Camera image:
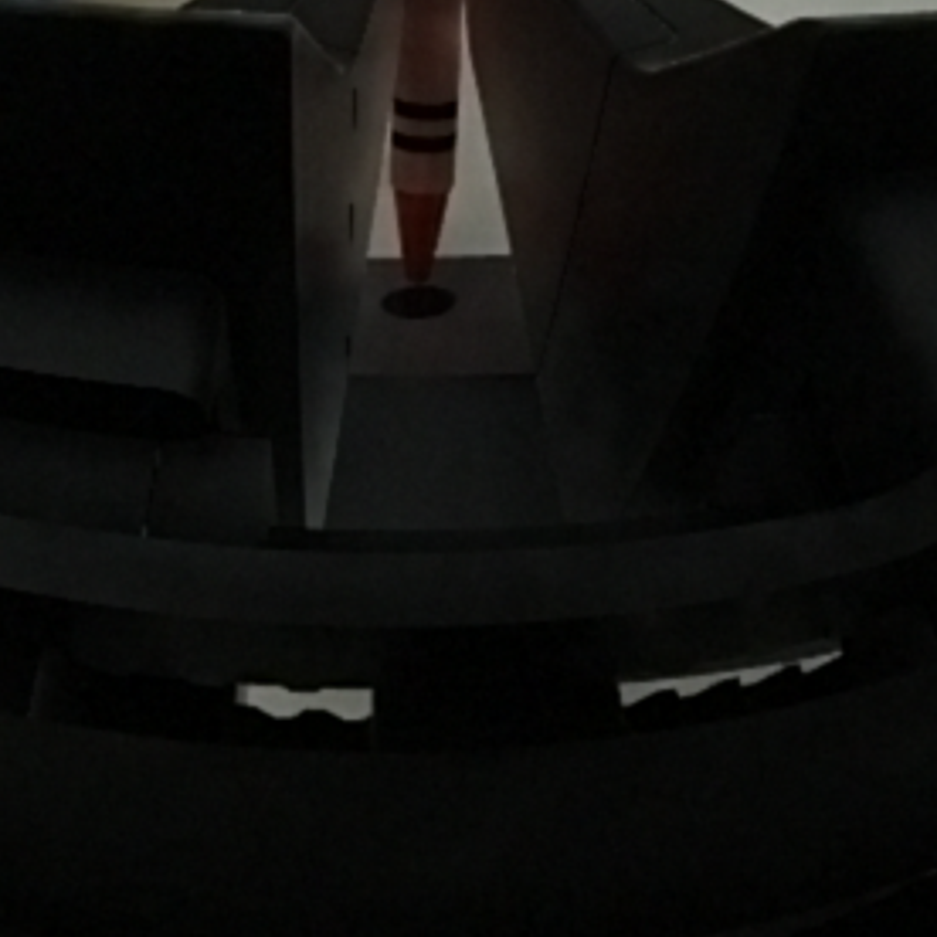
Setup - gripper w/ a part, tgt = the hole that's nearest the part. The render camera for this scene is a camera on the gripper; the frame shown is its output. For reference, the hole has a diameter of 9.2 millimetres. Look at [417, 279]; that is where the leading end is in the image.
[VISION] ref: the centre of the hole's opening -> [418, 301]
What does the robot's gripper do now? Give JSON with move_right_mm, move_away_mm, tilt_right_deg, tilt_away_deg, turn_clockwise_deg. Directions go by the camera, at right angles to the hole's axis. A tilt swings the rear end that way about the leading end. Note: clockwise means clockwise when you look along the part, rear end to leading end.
{"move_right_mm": 0.1, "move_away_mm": -3.8, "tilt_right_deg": -5, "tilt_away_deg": 1, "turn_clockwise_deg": 0}

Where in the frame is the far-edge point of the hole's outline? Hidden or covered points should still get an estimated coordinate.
[418, 285]

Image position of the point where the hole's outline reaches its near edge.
[419, 319]

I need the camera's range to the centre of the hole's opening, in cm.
12.1 cm

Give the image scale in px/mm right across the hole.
8.3

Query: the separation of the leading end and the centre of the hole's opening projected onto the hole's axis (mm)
1

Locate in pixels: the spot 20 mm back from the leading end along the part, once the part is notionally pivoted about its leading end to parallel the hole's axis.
[408, 130]

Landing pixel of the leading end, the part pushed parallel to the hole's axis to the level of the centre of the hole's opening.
[417, 288]
